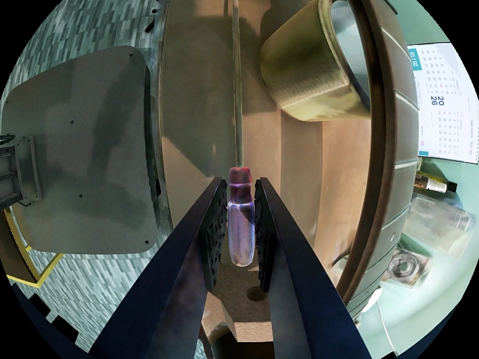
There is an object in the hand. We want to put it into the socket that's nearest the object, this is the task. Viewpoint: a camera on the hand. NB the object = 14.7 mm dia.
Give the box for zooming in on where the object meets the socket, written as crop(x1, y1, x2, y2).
crop(160, 159, 360, 359)
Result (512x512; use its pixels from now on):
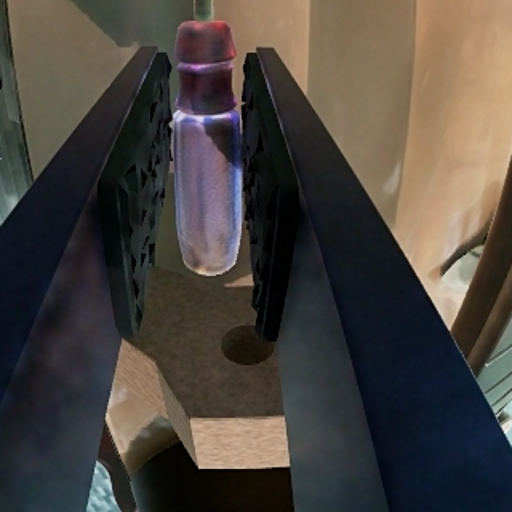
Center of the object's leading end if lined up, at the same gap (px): [248, 260]
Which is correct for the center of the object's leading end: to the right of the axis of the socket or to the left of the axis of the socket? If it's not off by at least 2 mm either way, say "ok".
Left
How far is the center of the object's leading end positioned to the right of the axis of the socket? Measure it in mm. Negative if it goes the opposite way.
-9.1
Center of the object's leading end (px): [210, 263]
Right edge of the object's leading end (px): [236, 263]
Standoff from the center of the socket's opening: 33.9 mm
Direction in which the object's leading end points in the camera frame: [0.03, 0.99, 0.14]
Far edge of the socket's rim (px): [246, 324]
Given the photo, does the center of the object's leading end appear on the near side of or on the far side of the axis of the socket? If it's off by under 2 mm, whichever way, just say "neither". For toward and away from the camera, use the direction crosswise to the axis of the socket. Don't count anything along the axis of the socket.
neither
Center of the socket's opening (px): [248, 344]
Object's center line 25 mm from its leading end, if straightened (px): [204, 175]
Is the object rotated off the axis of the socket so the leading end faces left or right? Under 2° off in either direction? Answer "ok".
ok
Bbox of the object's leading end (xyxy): [184, 249, 236, 278]
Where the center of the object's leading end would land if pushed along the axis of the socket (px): [215, 347]
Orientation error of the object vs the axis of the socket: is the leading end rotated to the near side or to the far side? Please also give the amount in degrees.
7° to the near side
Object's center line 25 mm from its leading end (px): [207, 169]
